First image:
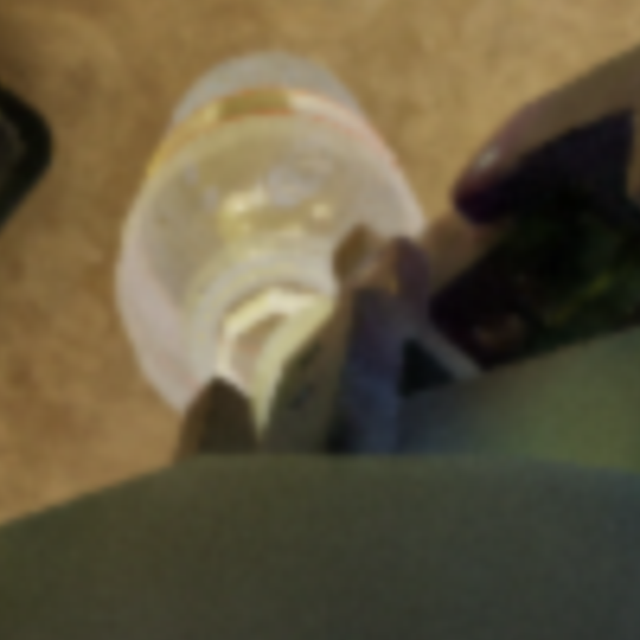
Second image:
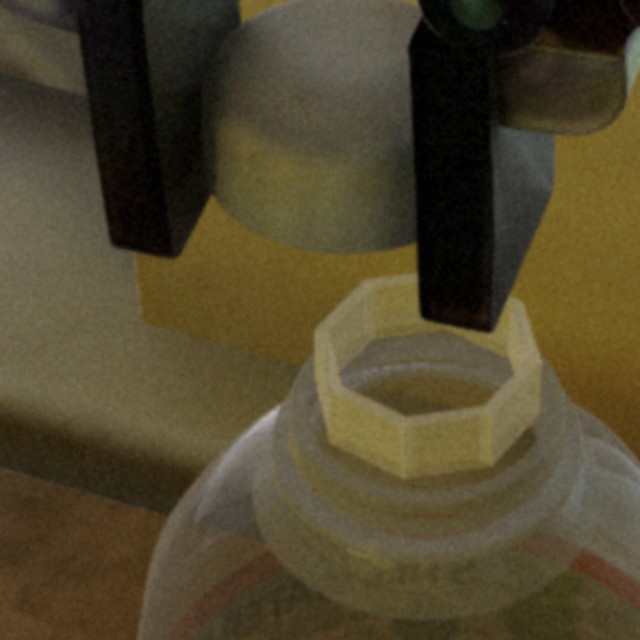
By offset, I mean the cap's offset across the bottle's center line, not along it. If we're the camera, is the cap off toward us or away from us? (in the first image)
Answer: toward us
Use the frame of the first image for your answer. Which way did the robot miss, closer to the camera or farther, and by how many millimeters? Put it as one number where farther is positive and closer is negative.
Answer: -3 mm
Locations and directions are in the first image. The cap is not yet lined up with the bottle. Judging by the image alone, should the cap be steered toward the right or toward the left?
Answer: Toward the left
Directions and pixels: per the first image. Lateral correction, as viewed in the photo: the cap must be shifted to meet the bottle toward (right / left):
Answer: Left
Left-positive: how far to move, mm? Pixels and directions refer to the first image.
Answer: 9 mm
